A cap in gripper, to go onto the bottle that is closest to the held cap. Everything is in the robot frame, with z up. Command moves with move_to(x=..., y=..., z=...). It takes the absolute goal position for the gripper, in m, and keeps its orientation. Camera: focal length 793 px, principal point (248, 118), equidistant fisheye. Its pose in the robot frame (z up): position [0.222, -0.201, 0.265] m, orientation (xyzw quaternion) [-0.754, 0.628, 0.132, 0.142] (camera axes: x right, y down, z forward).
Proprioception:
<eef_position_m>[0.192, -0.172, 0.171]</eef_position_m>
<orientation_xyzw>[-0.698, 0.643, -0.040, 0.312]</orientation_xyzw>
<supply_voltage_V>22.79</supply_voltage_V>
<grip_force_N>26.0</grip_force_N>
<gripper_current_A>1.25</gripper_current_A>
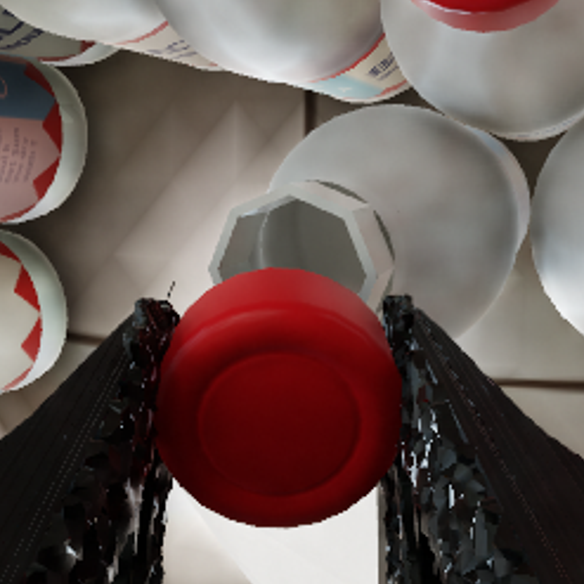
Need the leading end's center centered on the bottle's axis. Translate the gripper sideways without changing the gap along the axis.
move_to(x=0.204, y=-0.168, z=0.171)

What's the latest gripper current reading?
1.25 A
